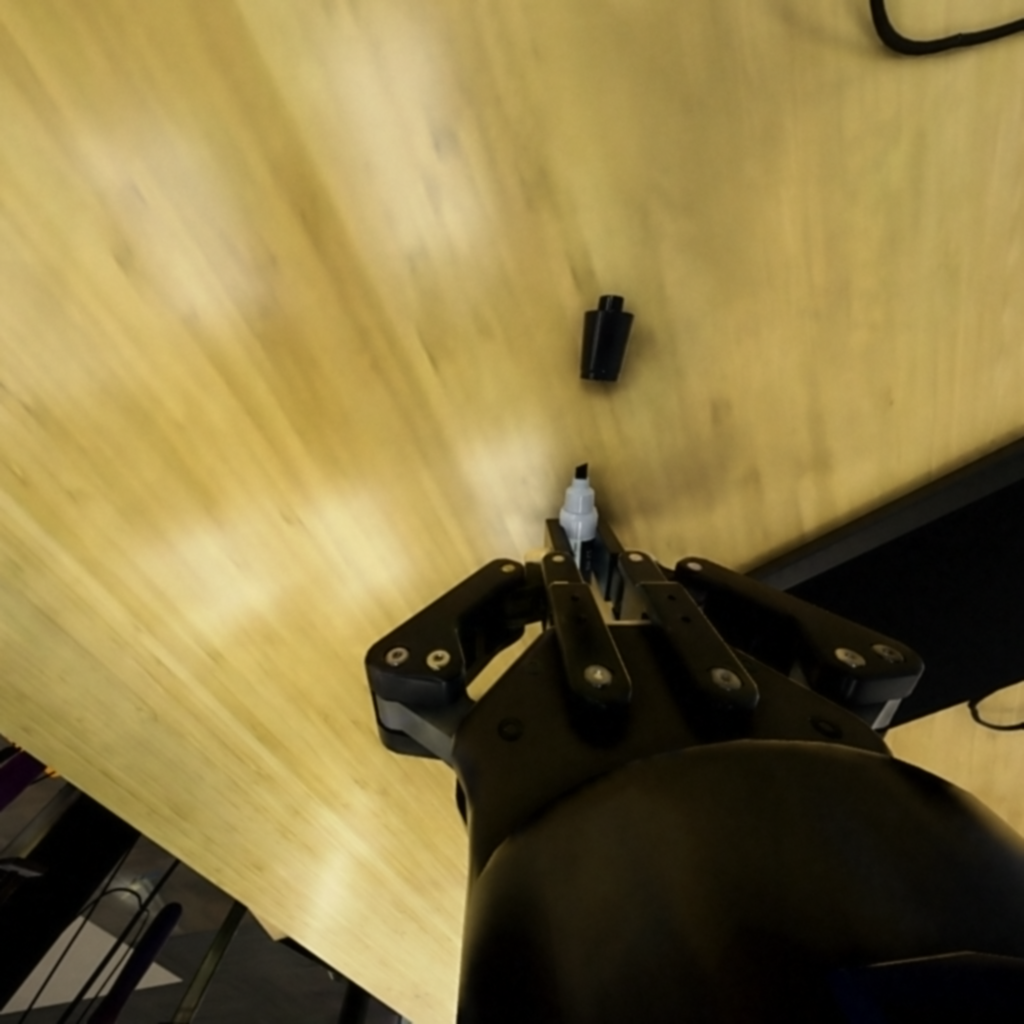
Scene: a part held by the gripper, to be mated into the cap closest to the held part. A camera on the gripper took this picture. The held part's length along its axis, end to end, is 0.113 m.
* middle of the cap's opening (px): (598,380)
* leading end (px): (584,462)
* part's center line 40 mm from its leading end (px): (578,546)
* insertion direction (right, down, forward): [0.08, -0.92, -0.39]
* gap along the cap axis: 32.6 mm
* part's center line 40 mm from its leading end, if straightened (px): (570,546)
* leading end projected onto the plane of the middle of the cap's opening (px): (597,380)
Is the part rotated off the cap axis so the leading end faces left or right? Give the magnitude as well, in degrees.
left, 5 degrees
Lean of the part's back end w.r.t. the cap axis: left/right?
right
